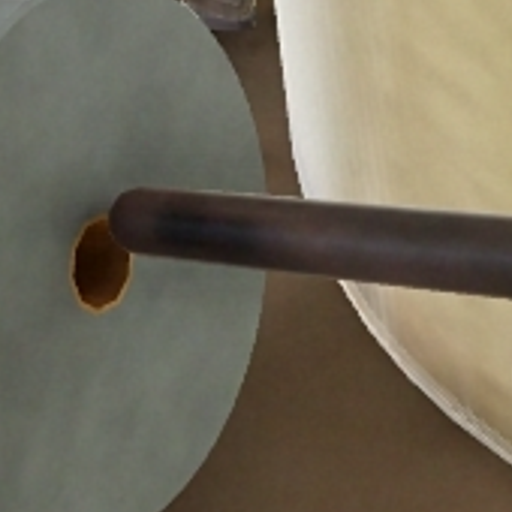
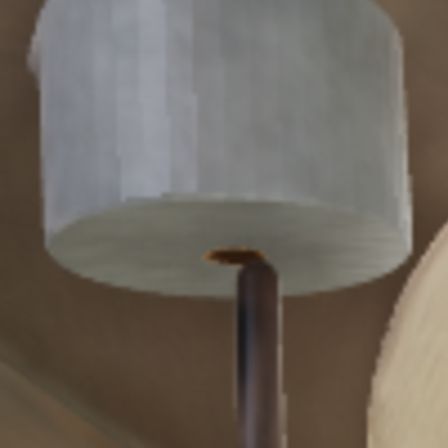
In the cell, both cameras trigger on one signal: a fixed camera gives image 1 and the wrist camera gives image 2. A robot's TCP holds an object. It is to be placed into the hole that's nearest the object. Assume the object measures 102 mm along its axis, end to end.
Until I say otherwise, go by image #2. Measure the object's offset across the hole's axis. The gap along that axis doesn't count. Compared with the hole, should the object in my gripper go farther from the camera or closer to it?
It should go farther from the camera.

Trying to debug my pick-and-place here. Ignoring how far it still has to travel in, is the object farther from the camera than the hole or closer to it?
Closer

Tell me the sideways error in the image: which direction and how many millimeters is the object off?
Right, 2 mm

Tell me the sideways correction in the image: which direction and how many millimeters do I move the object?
Left, 2 mm
